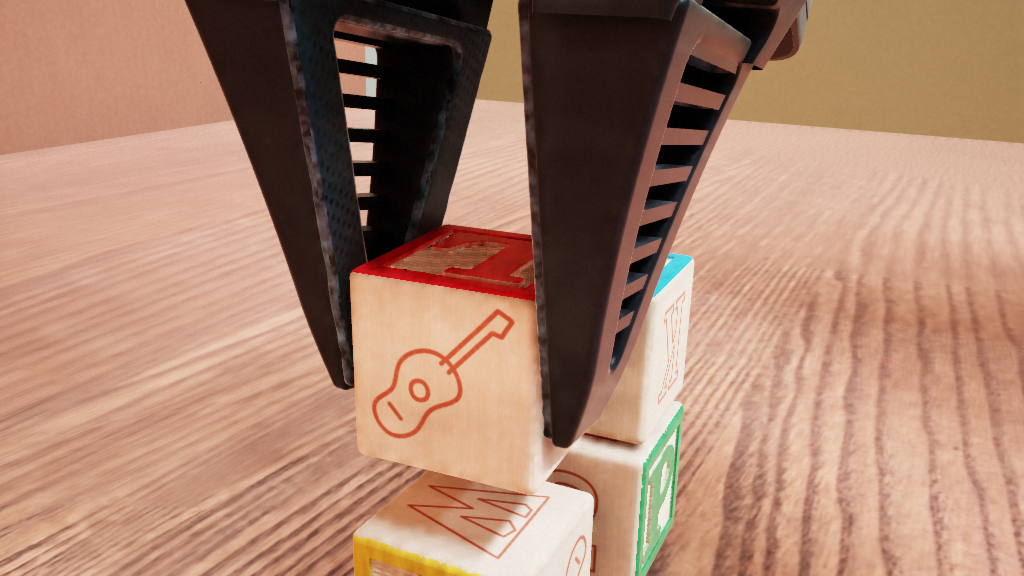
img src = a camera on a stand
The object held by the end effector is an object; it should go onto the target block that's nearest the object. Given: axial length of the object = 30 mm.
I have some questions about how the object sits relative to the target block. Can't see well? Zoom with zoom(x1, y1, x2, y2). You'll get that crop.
zoom(300, 146, 730, 576)
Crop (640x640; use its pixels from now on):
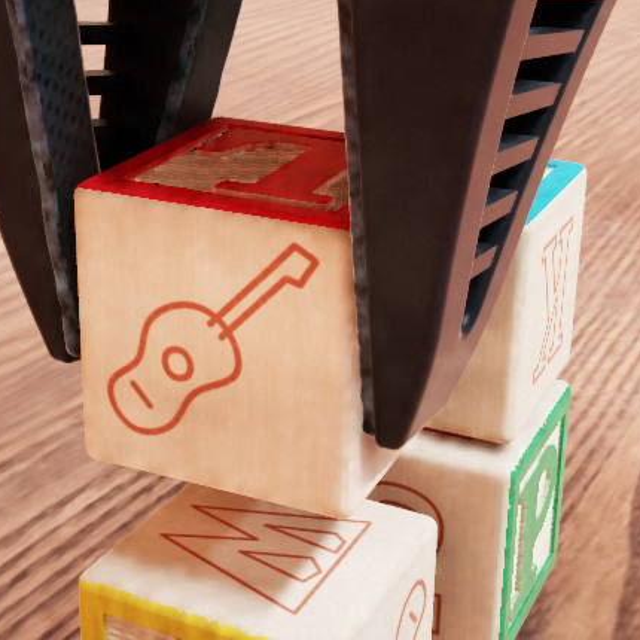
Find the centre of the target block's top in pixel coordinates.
(265, 542)
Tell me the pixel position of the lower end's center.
(274, 428)
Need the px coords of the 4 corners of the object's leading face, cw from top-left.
(80, 461), (216, 350), (450, 398), (349, 528)
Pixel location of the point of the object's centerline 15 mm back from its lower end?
(275, 299)
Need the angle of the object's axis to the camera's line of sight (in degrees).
62.1 degrees
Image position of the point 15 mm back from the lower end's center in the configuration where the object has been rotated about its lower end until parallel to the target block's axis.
(276, 298)
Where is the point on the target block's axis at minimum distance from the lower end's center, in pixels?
(266, 433)
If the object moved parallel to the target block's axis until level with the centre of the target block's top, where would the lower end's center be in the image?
(273, 536)
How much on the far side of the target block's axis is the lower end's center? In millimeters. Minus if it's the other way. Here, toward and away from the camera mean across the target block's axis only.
+1.3
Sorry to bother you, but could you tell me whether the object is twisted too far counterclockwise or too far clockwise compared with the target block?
Counterclockwise
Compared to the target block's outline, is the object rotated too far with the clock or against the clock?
against
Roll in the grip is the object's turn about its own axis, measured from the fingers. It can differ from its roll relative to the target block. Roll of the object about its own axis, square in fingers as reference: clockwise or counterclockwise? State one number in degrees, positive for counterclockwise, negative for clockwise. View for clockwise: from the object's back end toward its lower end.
+2.4
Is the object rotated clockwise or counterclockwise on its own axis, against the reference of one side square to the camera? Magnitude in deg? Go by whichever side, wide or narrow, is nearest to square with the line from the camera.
Clockwise, 25.3 degrees
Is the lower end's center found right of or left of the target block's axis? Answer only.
Right
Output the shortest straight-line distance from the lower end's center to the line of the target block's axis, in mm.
1.6 mm
